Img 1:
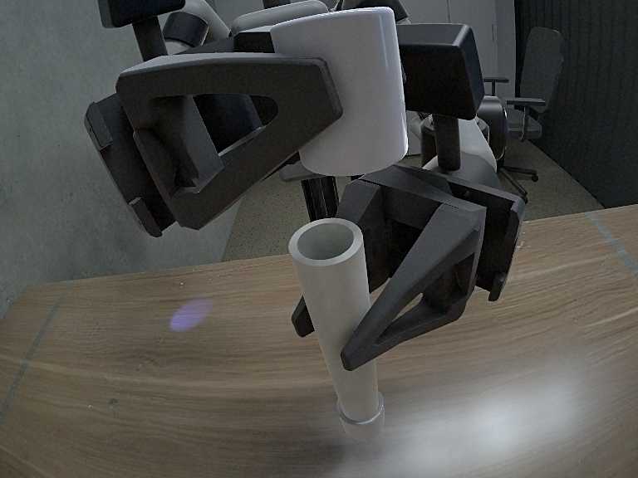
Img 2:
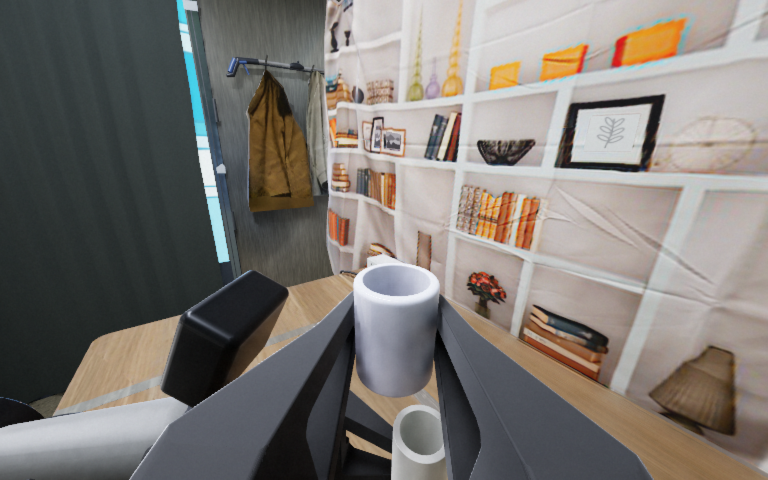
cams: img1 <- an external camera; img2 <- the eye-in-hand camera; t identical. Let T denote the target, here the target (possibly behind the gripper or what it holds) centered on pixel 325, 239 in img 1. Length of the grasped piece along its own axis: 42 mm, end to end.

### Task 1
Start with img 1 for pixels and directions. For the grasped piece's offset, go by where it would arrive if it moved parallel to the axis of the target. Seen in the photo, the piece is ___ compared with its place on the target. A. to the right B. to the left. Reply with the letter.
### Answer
A

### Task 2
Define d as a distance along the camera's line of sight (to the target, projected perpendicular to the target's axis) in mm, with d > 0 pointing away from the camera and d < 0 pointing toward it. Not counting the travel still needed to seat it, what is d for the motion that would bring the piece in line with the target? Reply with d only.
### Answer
-5.3

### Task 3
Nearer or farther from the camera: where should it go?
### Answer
nearer
